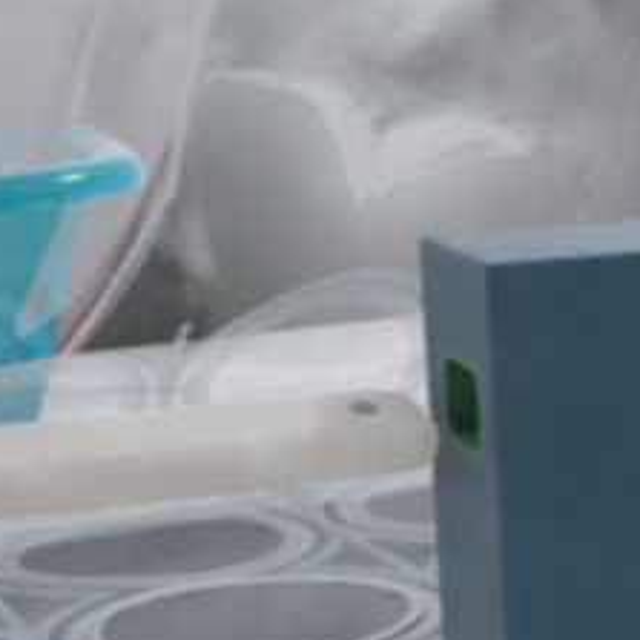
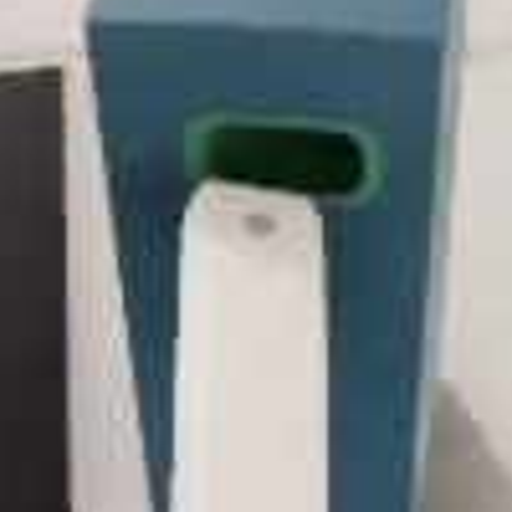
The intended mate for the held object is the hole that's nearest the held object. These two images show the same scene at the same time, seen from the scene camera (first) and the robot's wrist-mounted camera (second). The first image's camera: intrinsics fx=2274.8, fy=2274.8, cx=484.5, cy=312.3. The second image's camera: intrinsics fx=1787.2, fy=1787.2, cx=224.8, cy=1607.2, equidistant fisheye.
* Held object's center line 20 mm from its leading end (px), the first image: (241, 447)
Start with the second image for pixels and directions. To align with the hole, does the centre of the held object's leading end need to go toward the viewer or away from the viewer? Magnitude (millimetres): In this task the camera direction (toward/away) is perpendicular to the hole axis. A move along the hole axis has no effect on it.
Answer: 2.9 mm toward
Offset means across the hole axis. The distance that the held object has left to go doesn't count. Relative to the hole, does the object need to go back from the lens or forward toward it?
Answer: Forward toward the lens, 2.9 mm.
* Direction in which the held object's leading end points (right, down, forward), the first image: [0.92, -0.08, 0.38]
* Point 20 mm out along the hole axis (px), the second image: (248, 299)
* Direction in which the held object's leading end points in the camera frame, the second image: [0.01, -1.00, 0.09]
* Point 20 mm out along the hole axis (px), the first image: (270, 421)
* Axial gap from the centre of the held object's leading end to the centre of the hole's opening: 3.5 mm
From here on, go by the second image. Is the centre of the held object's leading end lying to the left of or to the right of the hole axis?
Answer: Left
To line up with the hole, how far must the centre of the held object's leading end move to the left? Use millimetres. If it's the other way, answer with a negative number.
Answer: -1.7
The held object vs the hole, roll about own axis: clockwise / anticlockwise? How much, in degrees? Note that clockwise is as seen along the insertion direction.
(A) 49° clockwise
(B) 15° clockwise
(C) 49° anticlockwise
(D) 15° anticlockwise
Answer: B
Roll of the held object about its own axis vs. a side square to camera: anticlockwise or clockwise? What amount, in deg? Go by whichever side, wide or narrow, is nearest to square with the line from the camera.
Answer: 13° clockwise
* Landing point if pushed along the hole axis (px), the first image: (458, 423)
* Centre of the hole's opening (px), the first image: (461, 403)
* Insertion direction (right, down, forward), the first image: [0.97, -0.08, 0.24]
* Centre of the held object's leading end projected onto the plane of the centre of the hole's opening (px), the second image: (259, 177)
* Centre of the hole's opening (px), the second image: (282, 159)
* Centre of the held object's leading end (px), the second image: (253, 200)
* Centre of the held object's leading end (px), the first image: (426, 427)
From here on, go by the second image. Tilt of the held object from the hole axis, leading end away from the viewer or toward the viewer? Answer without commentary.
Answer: Away
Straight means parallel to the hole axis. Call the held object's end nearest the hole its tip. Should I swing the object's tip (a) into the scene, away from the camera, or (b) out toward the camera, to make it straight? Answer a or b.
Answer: b
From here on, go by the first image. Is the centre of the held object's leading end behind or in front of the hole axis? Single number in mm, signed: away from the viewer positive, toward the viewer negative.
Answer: 2.6
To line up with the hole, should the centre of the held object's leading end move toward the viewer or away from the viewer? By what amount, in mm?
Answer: 2.6 mm toward
